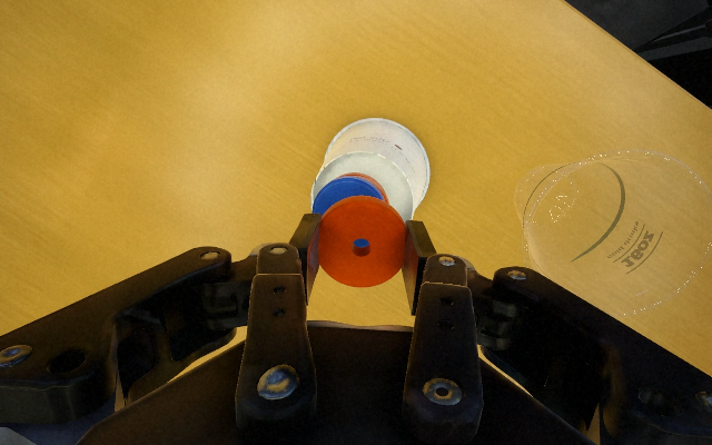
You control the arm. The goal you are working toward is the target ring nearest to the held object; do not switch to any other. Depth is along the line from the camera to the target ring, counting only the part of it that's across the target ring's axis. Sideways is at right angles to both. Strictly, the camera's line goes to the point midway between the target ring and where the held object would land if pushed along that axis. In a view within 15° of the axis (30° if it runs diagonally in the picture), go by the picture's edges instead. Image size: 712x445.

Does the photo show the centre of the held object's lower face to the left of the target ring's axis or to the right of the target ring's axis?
Right

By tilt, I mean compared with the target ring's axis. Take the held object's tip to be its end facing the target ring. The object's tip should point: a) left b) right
b

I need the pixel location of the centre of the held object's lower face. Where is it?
(361,237)

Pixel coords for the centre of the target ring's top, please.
(348,216)

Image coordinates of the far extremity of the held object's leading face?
(344,274)

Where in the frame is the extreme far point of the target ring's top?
(334,248)

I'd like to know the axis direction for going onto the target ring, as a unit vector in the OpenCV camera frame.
[0.13, -0.28, 0.95]

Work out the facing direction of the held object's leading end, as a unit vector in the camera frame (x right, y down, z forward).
[0.03, -0.36, 0.93]

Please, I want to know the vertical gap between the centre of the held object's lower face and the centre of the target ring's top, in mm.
31.0 mm

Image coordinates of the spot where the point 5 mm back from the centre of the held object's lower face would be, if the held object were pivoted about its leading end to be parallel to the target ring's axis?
(360,241)

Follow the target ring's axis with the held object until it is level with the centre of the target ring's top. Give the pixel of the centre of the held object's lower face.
(368,217)
